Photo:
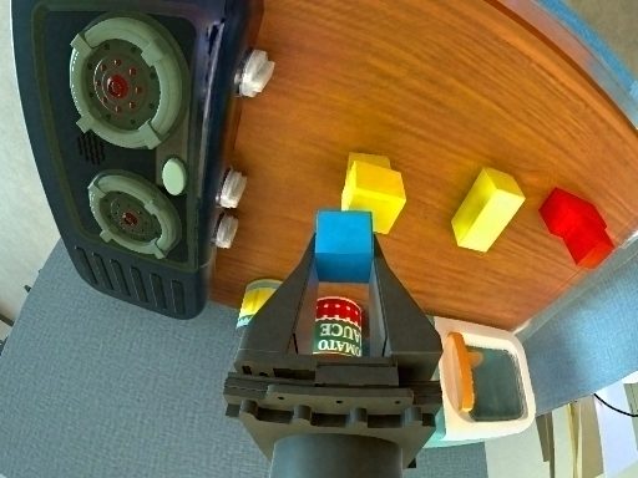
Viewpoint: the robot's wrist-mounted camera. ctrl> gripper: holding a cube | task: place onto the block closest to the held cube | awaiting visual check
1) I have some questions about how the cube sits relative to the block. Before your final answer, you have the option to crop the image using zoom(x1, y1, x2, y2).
zoom(270, 120, 450, 300)
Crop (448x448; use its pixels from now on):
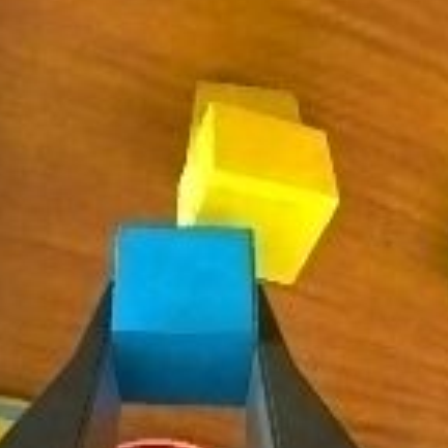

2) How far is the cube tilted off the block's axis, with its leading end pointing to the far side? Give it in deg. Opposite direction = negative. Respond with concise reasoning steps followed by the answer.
If it were straight, the cube would be seen about 44° from end-on
It's seen about 50° from end-on
Its rear end leans 50 - 44 = 6° to the far side, so its leading end points to the near side
Final answer: -6

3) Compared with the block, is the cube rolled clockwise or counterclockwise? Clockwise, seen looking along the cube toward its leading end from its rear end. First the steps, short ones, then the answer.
Across its leading end, its midline runs from [121, 264] to [249, 267]
Matched to the block, that would run from [122, 253] to [245, 278]
So it's rolled about 15° counterclockwise
Final answer: Counterclockwise

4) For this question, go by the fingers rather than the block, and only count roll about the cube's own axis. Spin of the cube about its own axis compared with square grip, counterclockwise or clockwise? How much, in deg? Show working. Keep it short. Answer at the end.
Across its leading end, its midline runs from [121, 264] to [249, 267]
Square in the fingers, that would run from [121, 265] to [249, 267]
So it's rolled about 1° clockwise
Final answer: 1 degree clockwise

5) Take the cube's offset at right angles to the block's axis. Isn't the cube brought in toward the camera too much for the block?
No

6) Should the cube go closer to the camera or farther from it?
Closer
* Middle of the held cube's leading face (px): [185, 266]
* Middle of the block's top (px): [255, 231]
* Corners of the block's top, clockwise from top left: [210, 166], [341, 200], [293, 287], [174, 259]
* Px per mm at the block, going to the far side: 3.2
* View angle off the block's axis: 41 degrees
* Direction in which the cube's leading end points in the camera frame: [0.08, -0.79, 0.61]
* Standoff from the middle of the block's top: 6.7 mm
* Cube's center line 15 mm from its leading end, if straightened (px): [183, 313]
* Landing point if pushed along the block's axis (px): [186, 246]
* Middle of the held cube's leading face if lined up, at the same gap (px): [256, 250]
